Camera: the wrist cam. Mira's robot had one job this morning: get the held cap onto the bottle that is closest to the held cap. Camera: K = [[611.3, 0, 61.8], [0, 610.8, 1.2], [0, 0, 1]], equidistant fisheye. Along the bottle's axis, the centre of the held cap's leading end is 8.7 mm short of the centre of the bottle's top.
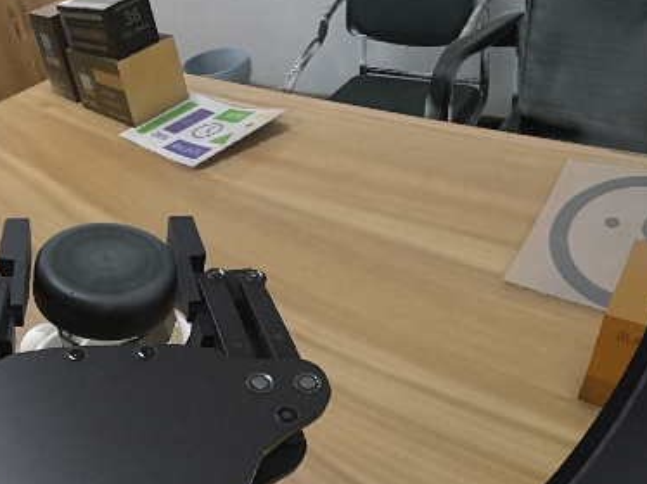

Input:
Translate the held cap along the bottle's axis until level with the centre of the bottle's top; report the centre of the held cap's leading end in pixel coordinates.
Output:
(112, 312)
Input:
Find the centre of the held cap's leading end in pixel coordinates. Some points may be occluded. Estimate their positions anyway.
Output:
(104, 291)
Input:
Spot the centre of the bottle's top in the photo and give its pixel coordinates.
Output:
(112, 308)
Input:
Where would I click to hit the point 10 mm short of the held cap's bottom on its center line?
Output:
(107, 266)
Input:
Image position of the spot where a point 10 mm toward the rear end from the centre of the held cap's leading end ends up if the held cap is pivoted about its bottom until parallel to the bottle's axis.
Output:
(95, 266)
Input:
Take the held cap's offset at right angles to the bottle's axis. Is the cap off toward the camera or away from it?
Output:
toward
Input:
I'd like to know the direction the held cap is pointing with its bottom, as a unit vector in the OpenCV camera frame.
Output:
[-0.03, 0.97, 0.25]
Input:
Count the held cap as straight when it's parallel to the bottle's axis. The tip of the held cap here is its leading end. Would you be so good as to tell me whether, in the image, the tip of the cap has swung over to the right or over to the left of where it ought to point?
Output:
It has swung 18° over to the left.
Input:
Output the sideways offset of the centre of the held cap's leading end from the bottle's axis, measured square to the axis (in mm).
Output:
1.8
